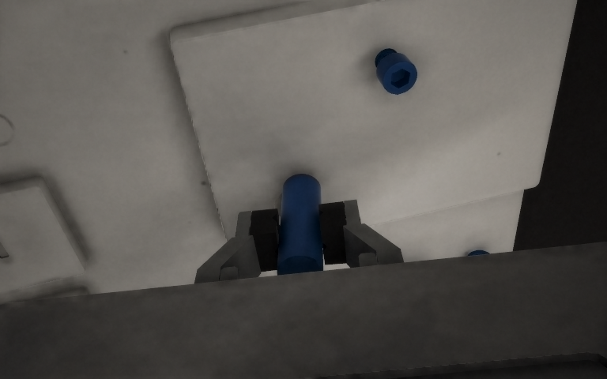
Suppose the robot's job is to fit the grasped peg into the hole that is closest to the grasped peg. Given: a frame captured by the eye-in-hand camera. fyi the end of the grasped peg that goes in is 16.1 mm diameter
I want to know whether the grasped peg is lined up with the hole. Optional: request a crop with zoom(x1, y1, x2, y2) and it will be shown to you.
zoom(210, 110, 430, 330)
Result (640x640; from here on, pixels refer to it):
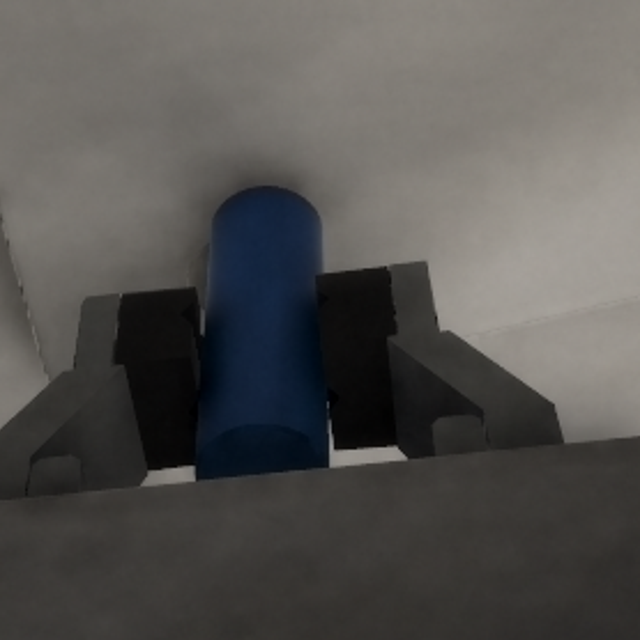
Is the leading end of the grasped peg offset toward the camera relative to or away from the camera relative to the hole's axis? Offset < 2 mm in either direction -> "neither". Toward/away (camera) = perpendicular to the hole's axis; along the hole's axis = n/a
Toward
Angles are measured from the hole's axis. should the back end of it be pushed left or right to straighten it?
right
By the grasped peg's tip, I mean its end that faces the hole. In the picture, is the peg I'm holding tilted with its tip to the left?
No
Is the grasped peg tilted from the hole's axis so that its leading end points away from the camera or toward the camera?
Away
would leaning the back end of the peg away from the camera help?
yes
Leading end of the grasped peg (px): (266, 230)
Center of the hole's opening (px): (242, 275)
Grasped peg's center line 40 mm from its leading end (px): (264, 417)
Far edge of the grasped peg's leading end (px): (279, 273)
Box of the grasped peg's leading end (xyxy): [211, 183, 322, 274]
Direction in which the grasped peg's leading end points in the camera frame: [0.01, -0.58, 0.82]
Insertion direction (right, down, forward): [-0.21, -0.60, 0.77]
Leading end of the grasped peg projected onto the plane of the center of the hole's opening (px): (261, 215)
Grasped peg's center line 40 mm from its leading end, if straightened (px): (333, 423)
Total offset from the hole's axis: 11.1 mm
